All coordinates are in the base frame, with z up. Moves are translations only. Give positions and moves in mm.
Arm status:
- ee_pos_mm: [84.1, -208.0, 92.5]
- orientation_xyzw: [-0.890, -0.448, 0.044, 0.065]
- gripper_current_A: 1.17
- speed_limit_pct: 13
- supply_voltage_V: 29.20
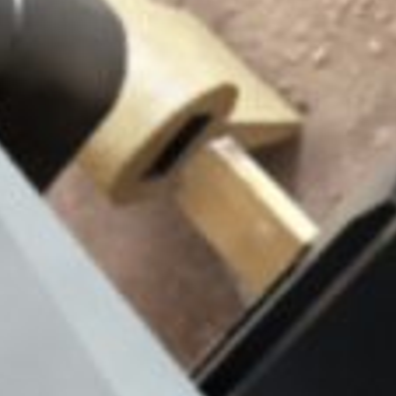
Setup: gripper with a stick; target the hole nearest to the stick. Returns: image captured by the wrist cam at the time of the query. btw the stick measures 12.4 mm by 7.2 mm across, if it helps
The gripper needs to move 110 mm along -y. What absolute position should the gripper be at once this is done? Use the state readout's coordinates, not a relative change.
[84.1, -318.0, 92.5]
